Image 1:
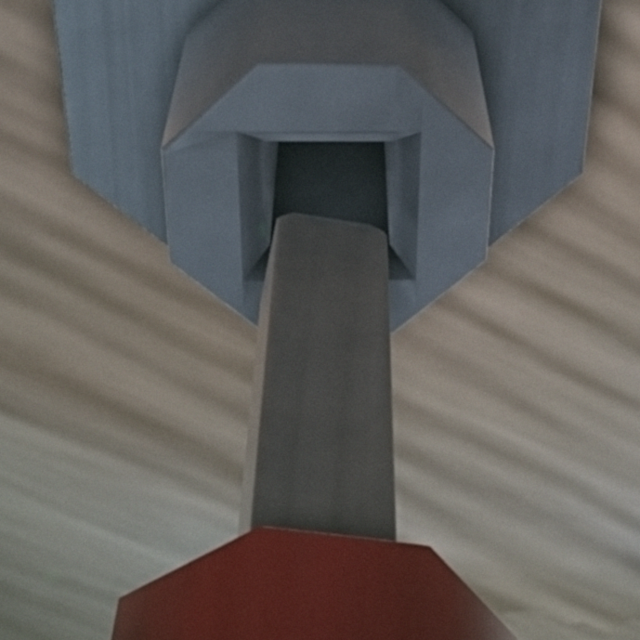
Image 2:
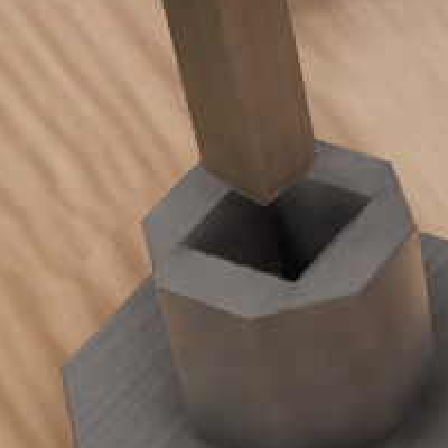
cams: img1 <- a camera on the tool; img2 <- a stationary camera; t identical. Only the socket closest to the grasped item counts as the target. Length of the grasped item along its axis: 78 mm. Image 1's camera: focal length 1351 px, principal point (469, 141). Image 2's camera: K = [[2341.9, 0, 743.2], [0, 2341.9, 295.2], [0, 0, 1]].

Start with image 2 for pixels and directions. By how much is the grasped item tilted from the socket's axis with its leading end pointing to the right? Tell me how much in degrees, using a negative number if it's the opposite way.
1
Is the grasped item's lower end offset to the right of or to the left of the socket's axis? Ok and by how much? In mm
0 mm
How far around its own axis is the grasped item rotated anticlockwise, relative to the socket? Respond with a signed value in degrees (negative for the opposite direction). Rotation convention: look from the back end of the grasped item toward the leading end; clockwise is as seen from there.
-11
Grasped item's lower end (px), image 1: (323, 251)
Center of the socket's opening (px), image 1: (329, 208)
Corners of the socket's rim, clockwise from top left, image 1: (244, 137), (413, 138), (408, 273), (250, 274)
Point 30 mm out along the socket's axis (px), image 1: (324, 507)
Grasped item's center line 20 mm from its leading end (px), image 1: (316, 452)
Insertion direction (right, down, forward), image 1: [-0.08, -0.51, 0.86]
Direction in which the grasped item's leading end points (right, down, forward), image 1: [-0.07, -0.52, 0.85]
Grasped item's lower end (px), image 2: (264, 178)
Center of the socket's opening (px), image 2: (277, 221)
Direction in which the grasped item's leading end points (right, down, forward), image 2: [0.03, 0.72, 0.69]
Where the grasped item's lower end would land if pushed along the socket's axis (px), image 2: (273, 221)
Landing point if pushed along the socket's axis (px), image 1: (324, 210)
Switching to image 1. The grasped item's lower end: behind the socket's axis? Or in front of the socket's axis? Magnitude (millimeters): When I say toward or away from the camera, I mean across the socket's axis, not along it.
0 mm
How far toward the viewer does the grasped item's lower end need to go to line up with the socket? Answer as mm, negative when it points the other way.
0
